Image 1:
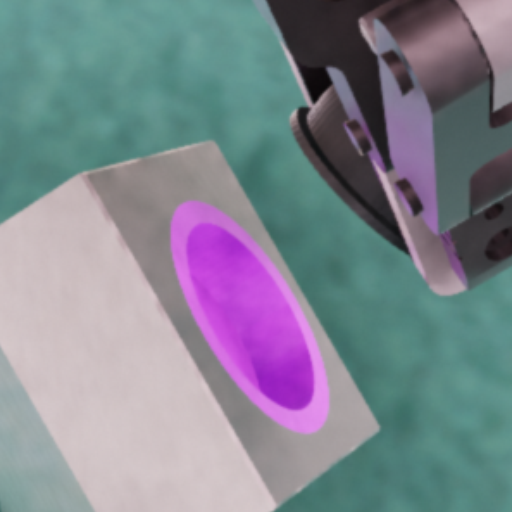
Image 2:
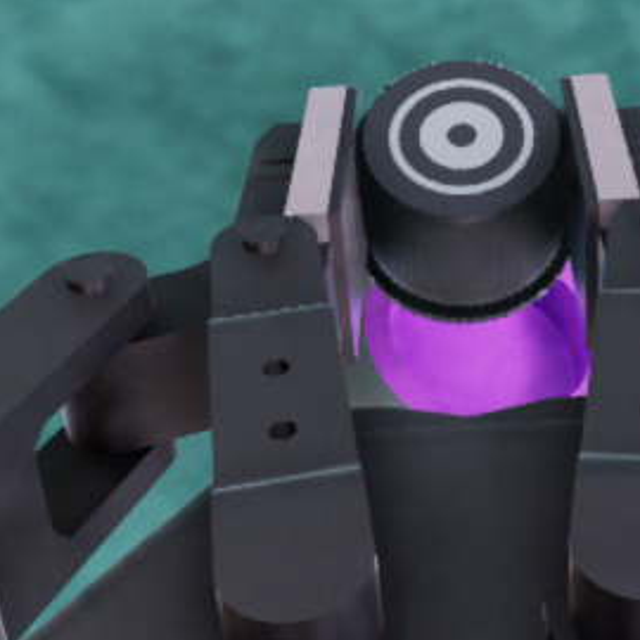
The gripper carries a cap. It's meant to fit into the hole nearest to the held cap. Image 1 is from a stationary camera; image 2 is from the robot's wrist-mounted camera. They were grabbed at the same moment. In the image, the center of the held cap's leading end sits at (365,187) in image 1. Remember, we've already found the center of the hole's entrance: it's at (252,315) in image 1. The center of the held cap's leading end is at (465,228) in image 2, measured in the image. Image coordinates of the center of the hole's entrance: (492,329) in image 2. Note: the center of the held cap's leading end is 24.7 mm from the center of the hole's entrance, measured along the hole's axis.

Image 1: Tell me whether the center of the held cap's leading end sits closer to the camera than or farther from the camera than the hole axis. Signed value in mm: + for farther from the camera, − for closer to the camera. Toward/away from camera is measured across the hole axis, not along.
5
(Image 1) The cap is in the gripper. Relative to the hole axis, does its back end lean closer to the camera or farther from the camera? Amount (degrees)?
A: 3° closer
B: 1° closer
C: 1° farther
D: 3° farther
D
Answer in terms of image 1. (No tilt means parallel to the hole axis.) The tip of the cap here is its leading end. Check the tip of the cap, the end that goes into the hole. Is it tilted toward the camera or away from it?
Toward the camera
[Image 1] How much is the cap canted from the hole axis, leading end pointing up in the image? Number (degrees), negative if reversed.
-14
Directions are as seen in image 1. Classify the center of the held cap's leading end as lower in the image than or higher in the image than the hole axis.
higher
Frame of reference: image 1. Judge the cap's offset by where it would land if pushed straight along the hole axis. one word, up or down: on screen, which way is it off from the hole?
up
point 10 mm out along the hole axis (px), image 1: (304,284)
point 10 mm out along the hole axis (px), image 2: (506,291)
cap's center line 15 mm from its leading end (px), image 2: (462,166)
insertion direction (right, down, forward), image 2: [-0.23, 0.67, 0.70]
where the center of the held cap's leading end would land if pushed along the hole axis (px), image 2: (434,326)
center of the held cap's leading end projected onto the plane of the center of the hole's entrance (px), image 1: (236,266)
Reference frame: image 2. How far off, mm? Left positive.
9 mm
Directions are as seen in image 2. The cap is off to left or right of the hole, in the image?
Left
